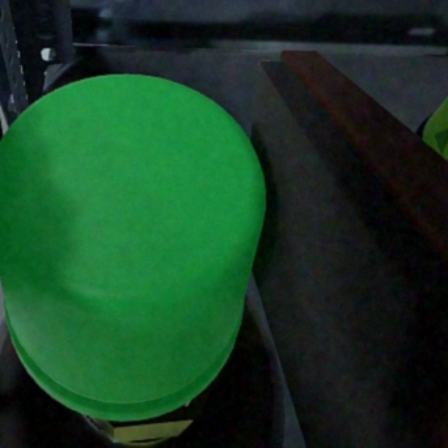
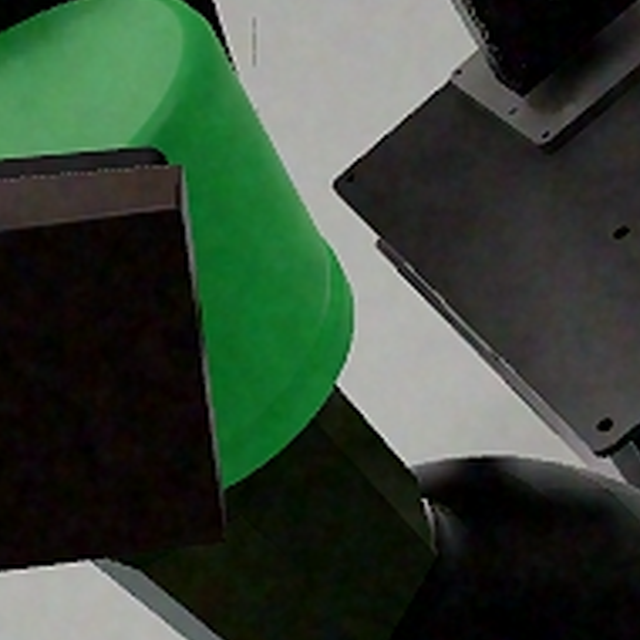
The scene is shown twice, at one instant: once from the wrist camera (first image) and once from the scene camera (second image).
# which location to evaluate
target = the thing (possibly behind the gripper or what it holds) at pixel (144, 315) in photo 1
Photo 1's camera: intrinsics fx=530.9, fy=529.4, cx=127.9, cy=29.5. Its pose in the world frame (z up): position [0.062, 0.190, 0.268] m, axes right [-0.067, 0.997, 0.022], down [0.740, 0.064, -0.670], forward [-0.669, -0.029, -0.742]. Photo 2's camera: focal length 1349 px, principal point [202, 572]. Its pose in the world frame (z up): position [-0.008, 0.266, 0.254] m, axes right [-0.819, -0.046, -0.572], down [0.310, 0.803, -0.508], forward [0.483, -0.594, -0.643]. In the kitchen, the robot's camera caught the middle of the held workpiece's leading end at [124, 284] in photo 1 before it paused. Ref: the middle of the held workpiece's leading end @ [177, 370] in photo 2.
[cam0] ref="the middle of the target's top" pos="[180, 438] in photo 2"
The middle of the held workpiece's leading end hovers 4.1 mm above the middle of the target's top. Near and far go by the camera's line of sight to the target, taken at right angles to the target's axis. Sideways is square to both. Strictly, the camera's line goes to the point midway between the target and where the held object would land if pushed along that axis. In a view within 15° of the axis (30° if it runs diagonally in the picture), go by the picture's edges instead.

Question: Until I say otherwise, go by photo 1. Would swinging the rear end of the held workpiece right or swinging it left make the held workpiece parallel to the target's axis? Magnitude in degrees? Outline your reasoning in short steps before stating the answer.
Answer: Leading end at [124, 284]
20 mm back along its center line: [125, 192]
If it were straight, that would be at [127, 223]
The difference has a component of 1.9 px left
At about 9.51 px/mm, that's 1.9 / 9.51 = 0.2 mm
Its rear end leans asin(0.2 / 20) = 1° that way, so its leading end points right
=> right, 1 degree
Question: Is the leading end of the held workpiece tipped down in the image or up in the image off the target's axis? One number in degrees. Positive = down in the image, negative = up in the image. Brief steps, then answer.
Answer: Leading end at [124, 284]
20 mm back along its center line: [125, 192]
If it were straight, that would be at [127, 223]
The difference has a component of 31.5 px up in the image
At about 9.17 px/mm, that's 31.5 / 9.17 = 3.4 mm
Its rear end leans asin(3.4 / 20) = 10° that way, so its leading end points down in the image
=> 10
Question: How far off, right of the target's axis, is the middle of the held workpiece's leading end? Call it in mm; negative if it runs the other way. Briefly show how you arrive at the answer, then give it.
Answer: Leading end at [124, 284], target at [144, 315]
Gap along the axis ≈ 4.1 mm
Pushed straight on, it lands at [123, 293]
Its miss has a component of 20.3 px left
Scale that way ≈ 7.42 px/mm
Offset = 20.3 / 7.42 = 2.7 mm
=> -2.7
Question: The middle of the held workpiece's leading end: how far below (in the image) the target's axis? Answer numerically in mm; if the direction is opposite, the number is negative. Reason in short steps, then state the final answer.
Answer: Leading end at [124, 284], target at [144, 315]
Gap along the axis ≈ 4.1 mm
Pushed straight on, it lands at [123, 293]
Its miss has a component of 21.7 px up in the image
Scale that way ≈ 8.06 px/mm
Offset = 21.7 / 8.06 = 2.7 mm
=> -2.7
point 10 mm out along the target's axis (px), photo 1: [147, 292]
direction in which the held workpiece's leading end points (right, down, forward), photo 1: [-0.01, 0.79, 0.62]
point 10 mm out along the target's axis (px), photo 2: [104, 363]
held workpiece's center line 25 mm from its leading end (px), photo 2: [15, 118]
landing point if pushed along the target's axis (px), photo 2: [206, 400]
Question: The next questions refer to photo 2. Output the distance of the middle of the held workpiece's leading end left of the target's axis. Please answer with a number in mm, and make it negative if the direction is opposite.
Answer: -3.7
